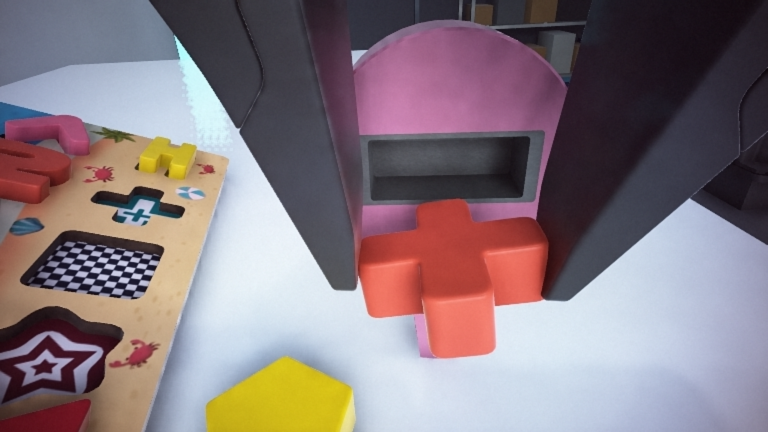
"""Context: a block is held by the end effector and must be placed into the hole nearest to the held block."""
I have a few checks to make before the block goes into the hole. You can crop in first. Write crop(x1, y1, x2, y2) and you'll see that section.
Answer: crop(270, 0, 630, 360)
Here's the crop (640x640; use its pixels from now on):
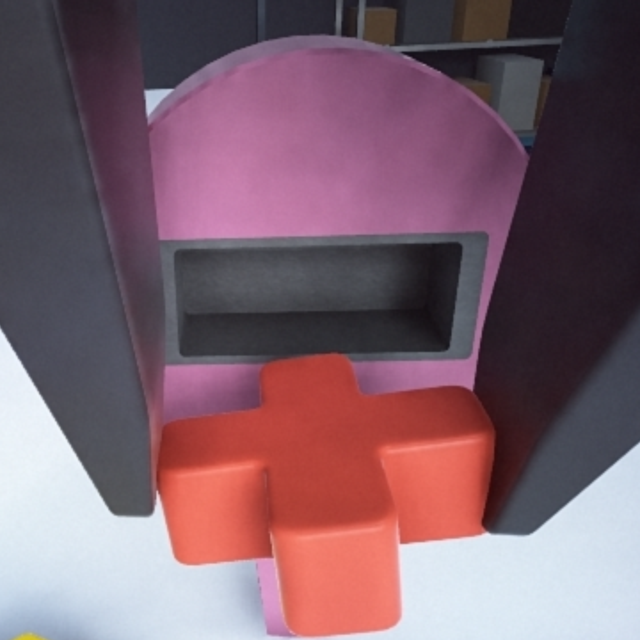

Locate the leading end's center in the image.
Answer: [307, 398]

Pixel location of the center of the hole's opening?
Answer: [315, 302]

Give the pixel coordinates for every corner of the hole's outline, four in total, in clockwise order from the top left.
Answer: [173, 249], [463, 242], [449, 351], [179, 356]

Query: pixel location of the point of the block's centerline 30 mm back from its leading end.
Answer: [336, 563]

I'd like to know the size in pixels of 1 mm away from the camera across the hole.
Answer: 7.1

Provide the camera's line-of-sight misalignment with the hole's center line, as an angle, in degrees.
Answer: 24 degrees

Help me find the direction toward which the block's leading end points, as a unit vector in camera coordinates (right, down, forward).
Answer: [0.04, -0.47, 0.88]

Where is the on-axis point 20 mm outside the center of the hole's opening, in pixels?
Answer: [333, 374]

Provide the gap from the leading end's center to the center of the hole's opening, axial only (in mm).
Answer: 11 mm

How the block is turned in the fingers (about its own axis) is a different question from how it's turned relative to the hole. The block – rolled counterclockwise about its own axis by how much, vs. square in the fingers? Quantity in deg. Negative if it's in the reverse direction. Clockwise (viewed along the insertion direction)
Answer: +12

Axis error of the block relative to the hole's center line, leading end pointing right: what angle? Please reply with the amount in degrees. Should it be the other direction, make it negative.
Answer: 0

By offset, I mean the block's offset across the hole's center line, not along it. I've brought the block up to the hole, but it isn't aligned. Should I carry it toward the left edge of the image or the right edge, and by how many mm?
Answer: The right edge, 3 mm

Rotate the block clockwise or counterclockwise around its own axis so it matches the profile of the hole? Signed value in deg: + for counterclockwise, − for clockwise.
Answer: -7

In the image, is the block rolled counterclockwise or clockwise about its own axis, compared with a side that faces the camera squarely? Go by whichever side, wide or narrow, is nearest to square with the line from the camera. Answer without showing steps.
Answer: clockwise

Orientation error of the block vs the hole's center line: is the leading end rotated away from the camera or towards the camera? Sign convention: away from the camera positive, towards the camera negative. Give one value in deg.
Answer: +1

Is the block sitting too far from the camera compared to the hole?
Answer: Yes

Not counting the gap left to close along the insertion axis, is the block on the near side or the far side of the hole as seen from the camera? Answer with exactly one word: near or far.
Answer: far
